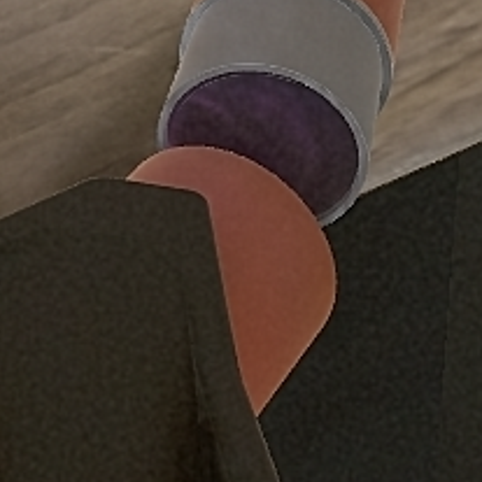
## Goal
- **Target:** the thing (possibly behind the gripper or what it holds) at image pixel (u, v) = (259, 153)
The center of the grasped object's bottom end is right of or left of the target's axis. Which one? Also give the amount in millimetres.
1.0 mm left
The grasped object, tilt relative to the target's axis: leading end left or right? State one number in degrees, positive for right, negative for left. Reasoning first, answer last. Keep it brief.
Leading end at (224, 251)
10 mm back along its center line: (183, 299)
If it were straight, that would be at (207, 311)
The difference has a component of 26.4 px left
At about 9.39 px/mm, that's 26.4 / 9.39 = 2.8 mm
Its rear end leans asin(2.8 / 10) = 16° that way, so its leading end points right
So: 16
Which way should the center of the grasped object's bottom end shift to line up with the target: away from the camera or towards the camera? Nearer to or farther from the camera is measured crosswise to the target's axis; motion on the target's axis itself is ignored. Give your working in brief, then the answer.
Leading end at (224, 251), target at (259, 153)
Gap along the axis ≈ 9.2 mm
Pushed straight on, it lands at (238, 201)
Its miss has a component of 51.7 px away from the camera
Scale that way ≈ 6.69 px/mm
Offset = 51.7 / 6.69 = 7.7 mm
So: towards
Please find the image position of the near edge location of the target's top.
(283, 68)
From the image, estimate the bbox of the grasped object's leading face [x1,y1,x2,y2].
[120, 144, 337, 352]
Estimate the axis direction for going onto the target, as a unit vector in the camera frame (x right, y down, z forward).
[0.29, -0.51, 0.81]
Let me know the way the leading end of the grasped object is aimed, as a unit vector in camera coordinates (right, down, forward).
[0.54, -0.39, 0.74]
